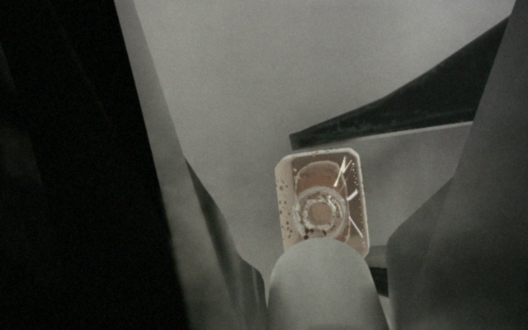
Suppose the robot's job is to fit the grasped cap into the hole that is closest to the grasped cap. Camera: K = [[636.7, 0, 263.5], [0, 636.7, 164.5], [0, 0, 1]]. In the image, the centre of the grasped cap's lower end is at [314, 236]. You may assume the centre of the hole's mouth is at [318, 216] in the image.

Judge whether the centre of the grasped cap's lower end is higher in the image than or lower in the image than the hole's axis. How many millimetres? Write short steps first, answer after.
Leading end at [314, 236], hole at [318, 216]
Gap along the axis ≈ 17.7 mm
Pushed straight in, it lands at [320, 224]
Its miss has a component of 8.2 px down in the image
Scale that way ≈ 4.74 px/mm
Offset = 8.2 / 4.74 = 1.7 mm
=> Lower, 1.7 mm
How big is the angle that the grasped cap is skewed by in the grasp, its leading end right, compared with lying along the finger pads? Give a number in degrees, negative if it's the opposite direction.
-1
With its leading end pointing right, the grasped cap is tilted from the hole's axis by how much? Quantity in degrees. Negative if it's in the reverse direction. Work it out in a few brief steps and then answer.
Leading end at [314, 236]
30 mm back along its center line: [322, 302]
If it were straight, that would be at [297, 268]
The difference has a component of 24.0 px right
At about 7.34 px/mm, that's 24.0 / 7.34 = 3.3 mm
Its rear end leans asin(3.3 / 30) = 6° that way, so its leading end points left
=> -6
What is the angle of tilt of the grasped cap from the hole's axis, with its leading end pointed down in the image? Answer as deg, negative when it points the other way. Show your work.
Leading end at [314, 236]
30 mm back along its center line: [322, 302]
If it were straight, that would be at [297, 268]
The difference has a component of 33.9 px down in the image
At about 7.29 px/mm, that's 33.9 / 7.29 = 4.7 mm
Its rear end leans asin(4.7 / 30) = 9° that way, so its leading end points up in the image
=> -9
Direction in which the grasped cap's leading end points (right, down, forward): [0.04, -0.19, 0.98]
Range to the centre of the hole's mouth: 13.5 cm
